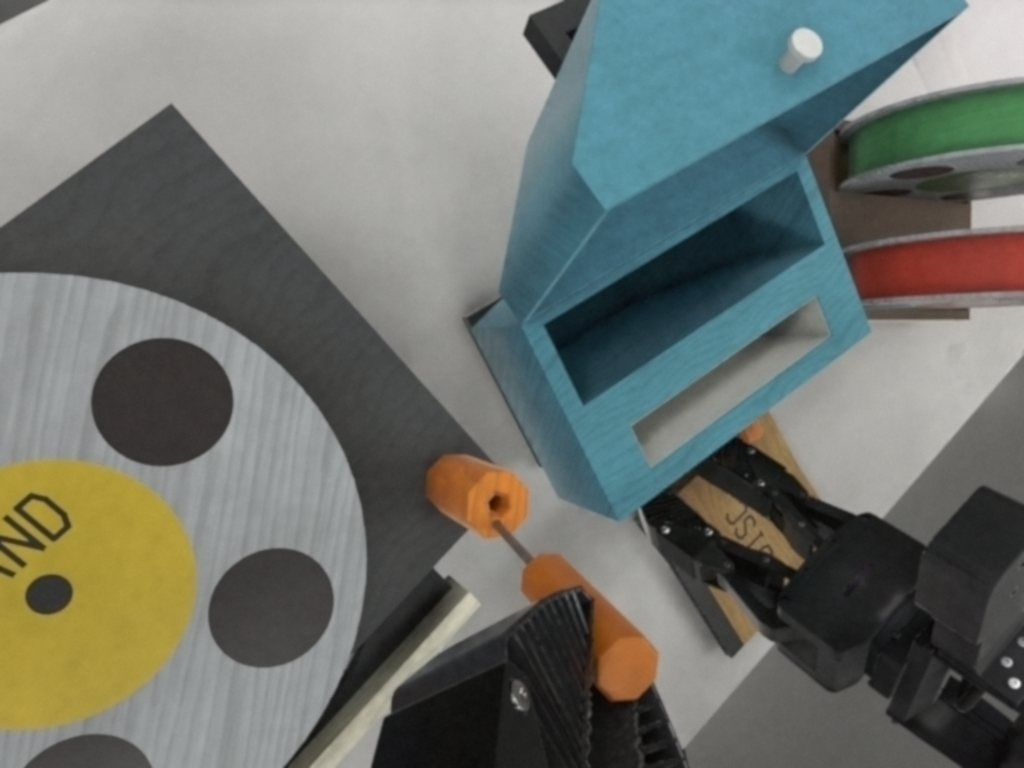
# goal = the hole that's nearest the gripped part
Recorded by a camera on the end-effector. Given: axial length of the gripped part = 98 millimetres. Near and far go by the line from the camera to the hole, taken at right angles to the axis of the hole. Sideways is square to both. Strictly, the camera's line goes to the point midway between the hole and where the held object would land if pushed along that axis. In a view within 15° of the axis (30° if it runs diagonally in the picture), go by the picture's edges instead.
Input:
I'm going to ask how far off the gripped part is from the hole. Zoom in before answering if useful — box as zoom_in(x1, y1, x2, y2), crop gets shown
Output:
zoom_in(460, 470, 560, 570)
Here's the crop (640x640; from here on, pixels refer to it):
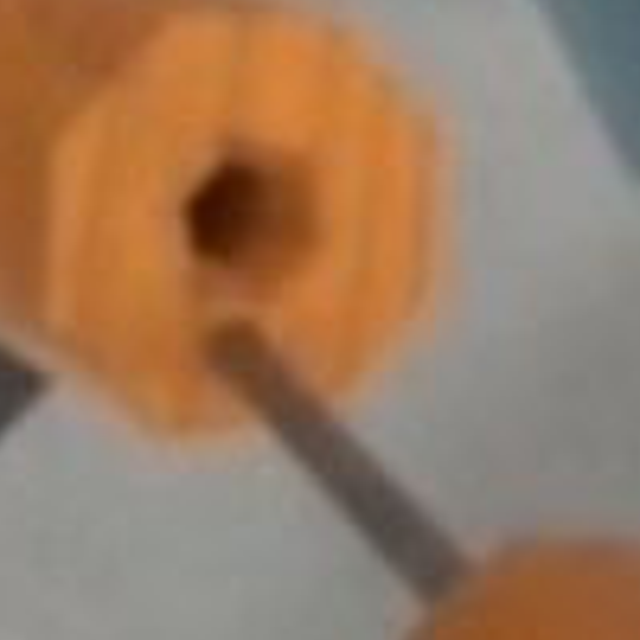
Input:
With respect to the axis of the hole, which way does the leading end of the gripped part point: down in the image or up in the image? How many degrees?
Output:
7 deg up
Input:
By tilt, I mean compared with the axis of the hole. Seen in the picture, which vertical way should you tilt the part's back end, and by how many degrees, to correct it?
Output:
Up, 7°
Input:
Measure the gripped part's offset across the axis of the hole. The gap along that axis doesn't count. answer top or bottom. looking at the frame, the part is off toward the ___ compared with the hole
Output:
bottom
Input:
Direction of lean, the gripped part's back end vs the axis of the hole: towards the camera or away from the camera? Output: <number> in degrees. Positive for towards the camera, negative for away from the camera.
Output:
3
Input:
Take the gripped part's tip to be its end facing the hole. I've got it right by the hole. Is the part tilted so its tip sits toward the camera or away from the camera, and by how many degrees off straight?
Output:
Tip away from the camera, 3°
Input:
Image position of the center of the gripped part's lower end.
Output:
(227, 340)
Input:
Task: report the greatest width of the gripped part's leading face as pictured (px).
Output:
69
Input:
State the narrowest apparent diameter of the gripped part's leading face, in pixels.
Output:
63
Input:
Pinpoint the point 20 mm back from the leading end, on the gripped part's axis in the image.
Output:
(344, 469)
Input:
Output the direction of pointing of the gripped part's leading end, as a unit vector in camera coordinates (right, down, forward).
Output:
[-0.30, -0.13, 0.95]
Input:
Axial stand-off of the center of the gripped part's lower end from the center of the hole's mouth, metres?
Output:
0.0012 m
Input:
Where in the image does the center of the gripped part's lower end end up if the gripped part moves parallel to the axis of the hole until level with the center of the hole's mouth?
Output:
(218, 335)
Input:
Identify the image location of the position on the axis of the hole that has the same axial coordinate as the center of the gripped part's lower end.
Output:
(257, 228)
